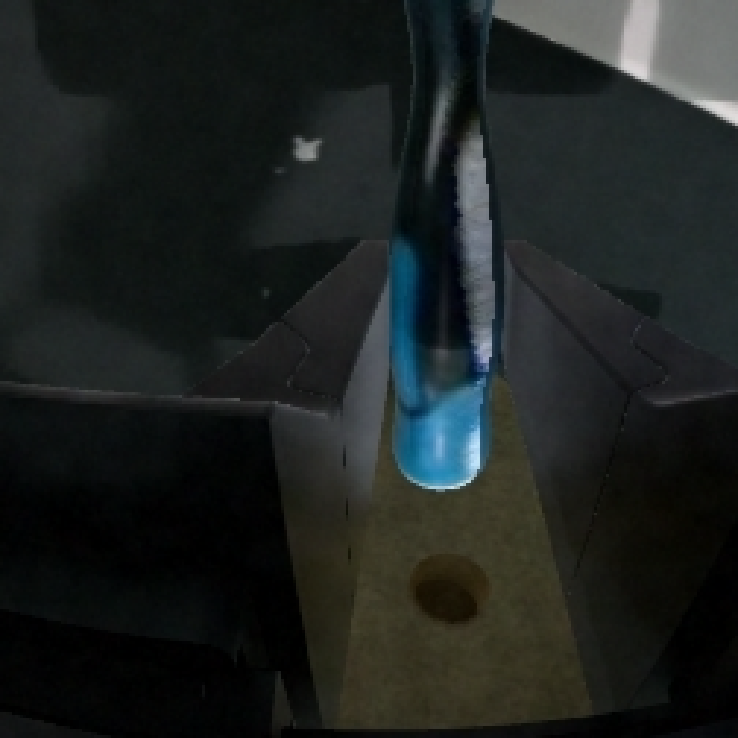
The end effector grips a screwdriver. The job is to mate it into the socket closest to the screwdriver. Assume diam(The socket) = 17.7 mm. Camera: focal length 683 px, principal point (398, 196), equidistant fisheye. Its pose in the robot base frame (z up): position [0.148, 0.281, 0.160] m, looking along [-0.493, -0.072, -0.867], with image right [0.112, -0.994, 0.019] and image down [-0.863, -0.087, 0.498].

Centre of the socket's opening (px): (449, 587)
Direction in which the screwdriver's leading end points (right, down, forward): [0.00, 0.96, 0.28]
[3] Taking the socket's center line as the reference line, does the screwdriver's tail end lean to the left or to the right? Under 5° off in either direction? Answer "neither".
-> Left
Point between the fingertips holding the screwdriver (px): (432, 270)
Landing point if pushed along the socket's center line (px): (415, 561)
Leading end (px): (440, 470)
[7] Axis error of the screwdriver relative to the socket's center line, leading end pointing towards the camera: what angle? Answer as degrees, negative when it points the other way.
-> 11
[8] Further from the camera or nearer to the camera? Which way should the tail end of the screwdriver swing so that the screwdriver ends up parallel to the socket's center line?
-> Nearer
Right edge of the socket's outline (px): (489, 598)
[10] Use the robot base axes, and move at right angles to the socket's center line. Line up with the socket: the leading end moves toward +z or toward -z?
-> +z
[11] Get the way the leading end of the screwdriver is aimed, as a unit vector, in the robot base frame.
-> [-0.97, -0.10, 0.23]
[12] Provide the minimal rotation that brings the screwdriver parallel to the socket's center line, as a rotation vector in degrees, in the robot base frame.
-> [0, -14, -6]
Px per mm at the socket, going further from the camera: 3.9
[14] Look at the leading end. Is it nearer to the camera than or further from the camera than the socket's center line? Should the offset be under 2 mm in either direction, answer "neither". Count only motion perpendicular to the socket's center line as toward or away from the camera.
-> Further
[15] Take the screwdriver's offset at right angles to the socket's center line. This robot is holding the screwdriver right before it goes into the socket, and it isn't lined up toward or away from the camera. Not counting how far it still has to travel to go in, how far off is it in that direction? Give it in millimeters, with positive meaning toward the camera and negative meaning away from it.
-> -4 mm
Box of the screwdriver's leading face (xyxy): [401, 446, 479, 495]
